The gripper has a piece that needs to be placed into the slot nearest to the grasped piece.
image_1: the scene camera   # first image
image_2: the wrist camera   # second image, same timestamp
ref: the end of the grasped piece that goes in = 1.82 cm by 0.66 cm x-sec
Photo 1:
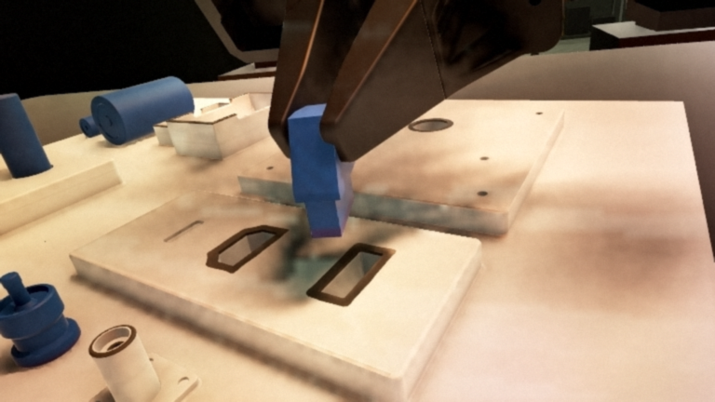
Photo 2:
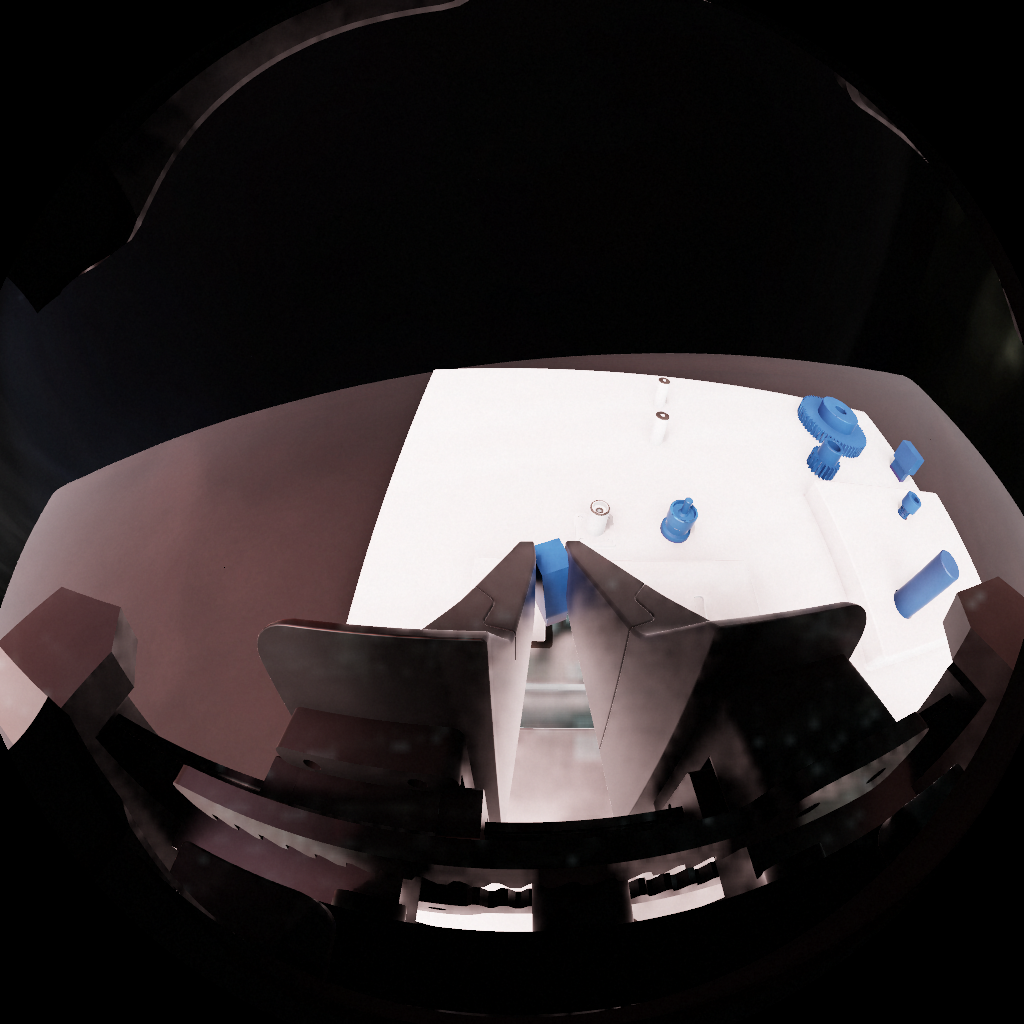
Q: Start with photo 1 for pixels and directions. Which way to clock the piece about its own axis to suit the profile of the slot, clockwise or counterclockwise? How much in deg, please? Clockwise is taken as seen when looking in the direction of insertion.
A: 23° clockwise
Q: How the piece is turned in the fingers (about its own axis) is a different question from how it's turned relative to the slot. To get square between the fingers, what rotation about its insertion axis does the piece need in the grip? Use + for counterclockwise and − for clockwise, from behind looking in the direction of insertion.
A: -20°
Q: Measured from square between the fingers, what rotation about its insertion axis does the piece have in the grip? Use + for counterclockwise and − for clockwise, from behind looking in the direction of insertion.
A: 20°
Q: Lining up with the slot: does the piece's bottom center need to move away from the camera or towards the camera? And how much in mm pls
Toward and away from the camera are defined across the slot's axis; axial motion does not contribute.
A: 2.0 mm towards
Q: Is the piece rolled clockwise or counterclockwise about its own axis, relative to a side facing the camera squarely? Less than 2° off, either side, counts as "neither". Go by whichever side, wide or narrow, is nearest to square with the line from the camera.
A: Clockwise
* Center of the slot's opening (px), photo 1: [352, 271]
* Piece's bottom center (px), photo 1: [334, 217]
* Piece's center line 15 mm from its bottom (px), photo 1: [323, 157]
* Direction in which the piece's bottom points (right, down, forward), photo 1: [0.14, 0.89, 0.44]
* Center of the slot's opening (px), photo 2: [535, 616]
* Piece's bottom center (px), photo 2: [545, 599]
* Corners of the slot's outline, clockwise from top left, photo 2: [525, 591], [546, 592], [545, 641], [523, 640]
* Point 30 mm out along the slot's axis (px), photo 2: [538, 574]
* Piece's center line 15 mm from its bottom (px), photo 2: [548, 576]
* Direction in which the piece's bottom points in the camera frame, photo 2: [0.02, 0.64, 0.77]
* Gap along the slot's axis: 14.7 mm
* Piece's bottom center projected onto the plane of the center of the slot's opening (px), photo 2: [543, 617]
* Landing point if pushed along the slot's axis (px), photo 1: [343, 268]
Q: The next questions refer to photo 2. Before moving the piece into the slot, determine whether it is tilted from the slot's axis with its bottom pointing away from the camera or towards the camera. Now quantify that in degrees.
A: 1° towards
